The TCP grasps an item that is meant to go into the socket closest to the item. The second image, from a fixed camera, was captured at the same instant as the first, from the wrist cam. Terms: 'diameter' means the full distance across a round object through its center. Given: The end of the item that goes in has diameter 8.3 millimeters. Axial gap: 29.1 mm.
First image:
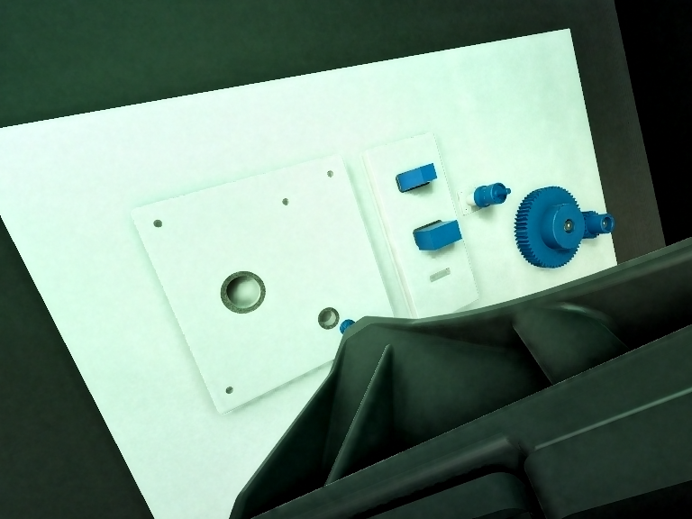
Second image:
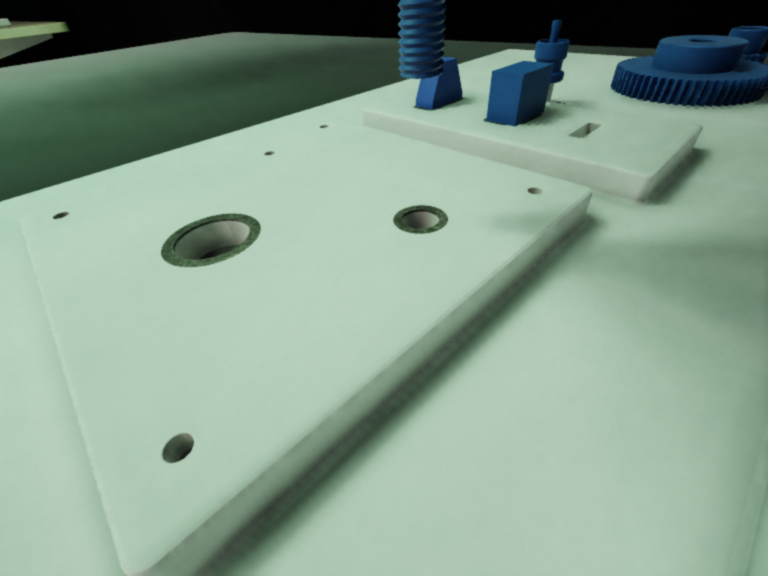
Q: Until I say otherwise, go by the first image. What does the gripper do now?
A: Shift the item 1.1 mm to the left and 2.1 mm toward the bottom of the picture. Then slide it straight in.
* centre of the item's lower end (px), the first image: [347, 327]
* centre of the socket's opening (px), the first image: [328, 318]
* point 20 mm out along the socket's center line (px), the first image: [339, 327]
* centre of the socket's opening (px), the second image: [420, 218]
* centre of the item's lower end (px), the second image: [420, 73]
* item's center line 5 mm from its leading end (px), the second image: [421, 40]
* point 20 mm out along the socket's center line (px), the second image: [420, 129]
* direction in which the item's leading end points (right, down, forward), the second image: [0.06, 0.73, 0.68]
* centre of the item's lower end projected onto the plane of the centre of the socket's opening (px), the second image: [420, 213]
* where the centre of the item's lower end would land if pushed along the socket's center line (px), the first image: [330, 314]
